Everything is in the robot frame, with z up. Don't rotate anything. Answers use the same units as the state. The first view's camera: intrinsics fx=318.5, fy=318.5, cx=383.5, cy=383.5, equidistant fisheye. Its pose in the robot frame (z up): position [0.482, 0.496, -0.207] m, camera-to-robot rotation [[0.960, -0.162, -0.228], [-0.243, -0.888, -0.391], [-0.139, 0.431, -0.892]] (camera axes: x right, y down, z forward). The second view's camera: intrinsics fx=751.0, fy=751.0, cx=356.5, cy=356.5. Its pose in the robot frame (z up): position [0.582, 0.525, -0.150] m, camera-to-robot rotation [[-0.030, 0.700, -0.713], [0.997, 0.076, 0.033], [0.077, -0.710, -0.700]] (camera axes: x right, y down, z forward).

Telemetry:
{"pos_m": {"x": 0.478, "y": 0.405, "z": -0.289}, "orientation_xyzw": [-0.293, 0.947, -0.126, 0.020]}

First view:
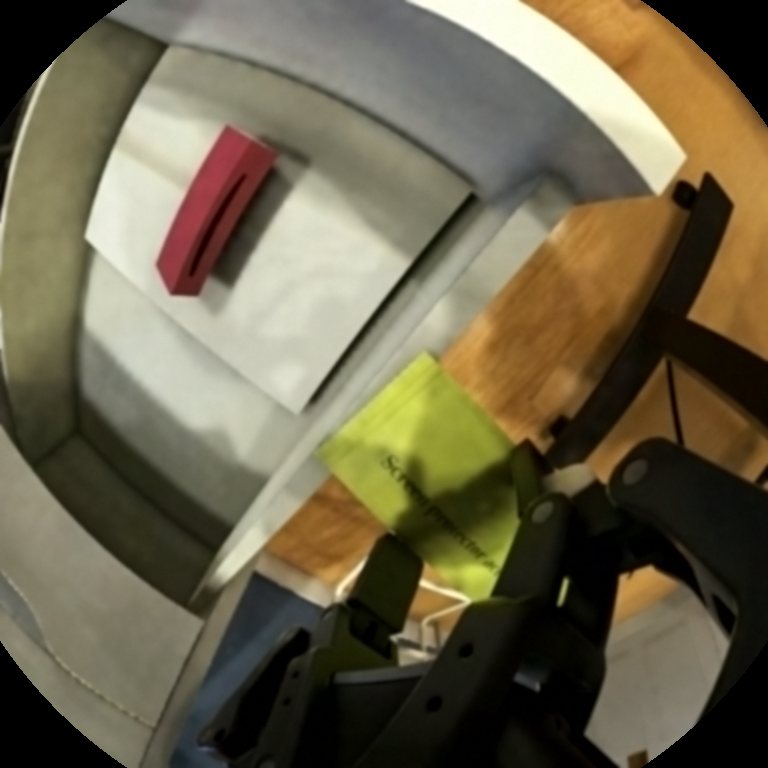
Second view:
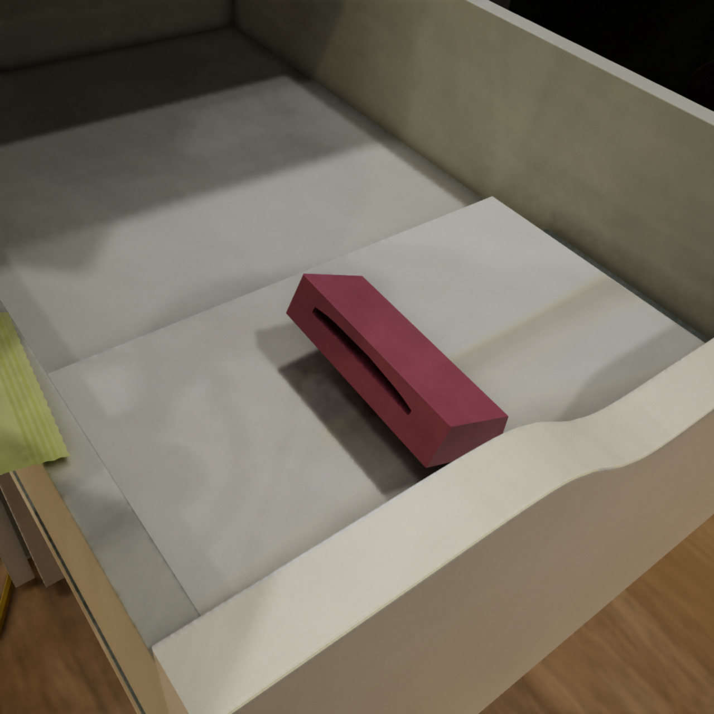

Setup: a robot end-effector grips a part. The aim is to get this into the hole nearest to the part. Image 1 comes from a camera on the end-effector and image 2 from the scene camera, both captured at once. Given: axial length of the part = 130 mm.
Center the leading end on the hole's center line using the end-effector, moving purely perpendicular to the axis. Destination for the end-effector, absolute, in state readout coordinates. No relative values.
{"x": 0.478, "y": 0.405, "z": -0.289}

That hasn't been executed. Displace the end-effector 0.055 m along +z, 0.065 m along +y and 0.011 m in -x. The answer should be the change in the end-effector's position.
{"x": -0.011, "y": 0.065, "z": 0.055}
